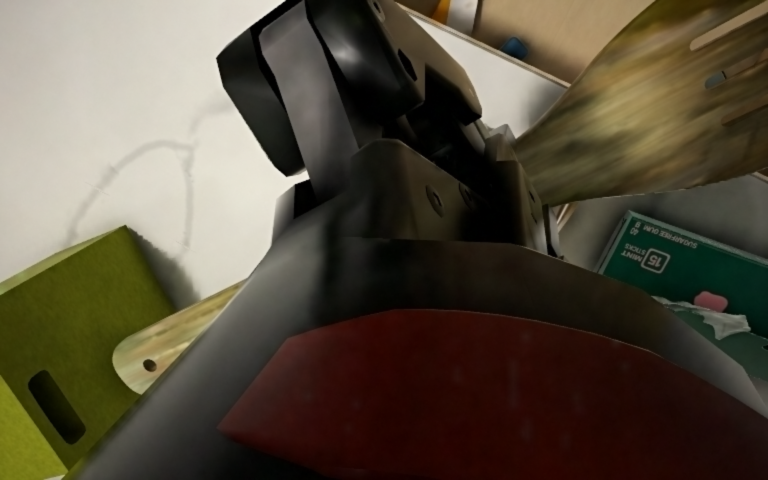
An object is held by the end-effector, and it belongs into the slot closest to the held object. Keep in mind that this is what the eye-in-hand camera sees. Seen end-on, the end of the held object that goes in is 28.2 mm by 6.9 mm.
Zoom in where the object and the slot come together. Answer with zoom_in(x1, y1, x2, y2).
zoom_in(30, 200, 310, 480)
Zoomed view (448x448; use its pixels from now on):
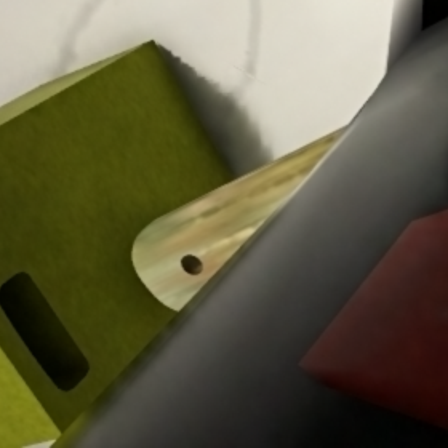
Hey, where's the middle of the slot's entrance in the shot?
(43, 333)
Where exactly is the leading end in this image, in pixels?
(150, 281)
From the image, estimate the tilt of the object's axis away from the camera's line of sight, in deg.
44.2
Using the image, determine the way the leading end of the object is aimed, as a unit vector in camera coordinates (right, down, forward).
[-0.85, 0.43, 0.31]
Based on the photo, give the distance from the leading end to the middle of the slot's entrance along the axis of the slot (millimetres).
16
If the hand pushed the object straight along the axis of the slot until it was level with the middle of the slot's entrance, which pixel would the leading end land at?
(107, 294)
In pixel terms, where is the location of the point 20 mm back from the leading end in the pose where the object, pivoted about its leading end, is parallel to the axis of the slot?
(209, 264)
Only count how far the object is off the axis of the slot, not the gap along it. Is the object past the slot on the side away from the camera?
Yes
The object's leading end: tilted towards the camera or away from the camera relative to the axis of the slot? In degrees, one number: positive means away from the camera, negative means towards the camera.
+1.4
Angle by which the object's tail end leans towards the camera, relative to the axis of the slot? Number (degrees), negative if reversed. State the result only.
+1.4
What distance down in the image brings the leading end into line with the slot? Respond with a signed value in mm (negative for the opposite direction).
+5
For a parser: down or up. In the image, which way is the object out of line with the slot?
up
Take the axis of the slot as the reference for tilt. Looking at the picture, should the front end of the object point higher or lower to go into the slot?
higher
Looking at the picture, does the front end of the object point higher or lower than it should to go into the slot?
lower
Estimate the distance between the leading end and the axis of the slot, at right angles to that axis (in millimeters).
22
